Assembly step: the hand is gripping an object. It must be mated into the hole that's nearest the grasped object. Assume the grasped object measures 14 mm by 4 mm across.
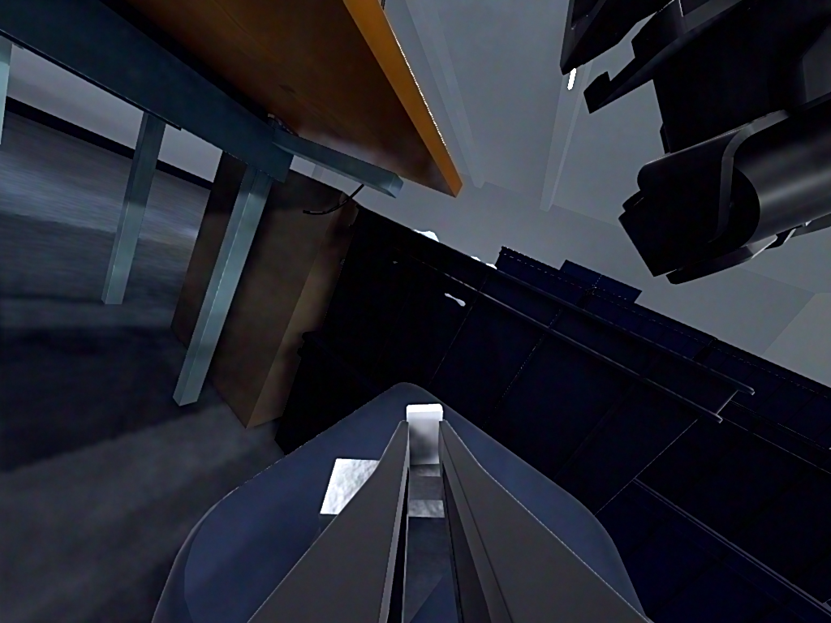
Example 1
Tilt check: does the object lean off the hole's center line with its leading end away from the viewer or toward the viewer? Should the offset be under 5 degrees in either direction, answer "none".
none
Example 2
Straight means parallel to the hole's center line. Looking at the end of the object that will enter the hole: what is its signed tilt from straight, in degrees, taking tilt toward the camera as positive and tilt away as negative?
3.7°
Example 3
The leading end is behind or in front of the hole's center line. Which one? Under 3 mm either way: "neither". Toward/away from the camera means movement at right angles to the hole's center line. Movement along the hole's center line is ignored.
Behind
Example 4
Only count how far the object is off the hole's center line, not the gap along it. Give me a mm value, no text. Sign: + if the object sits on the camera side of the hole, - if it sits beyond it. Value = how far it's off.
-10
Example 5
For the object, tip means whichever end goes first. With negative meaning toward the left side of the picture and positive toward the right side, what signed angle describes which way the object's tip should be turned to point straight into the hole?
-5.7°
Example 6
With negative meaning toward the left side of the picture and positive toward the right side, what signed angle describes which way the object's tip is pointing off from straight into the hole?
+5.7°
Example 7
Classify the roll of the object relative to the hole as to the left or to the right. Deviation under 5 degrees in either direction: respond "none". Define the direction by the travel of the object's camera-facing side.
none
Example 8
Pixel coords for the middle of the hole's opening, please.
[423, 487]
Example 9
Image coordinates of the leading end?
[424, 459]
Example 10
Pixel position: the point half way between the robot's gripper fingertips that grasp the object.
[423, 432]
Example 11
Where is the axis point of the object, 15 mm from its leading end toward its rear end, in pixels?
[424, 433]
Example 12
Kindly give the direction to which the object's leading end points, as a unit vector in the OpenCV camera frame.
[0.02, 0.94, 0.34]
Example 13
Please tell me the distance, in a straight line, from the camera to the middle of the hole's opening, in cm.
12.0 cm
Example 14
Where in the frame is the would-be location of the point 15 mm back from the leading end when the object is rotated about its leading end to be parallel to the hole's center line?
[427, 435]
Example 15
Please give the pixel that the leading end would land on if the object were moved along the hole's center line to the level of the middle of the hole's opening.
[424, 463]
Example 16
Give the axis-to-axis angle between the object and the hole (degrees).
6.8
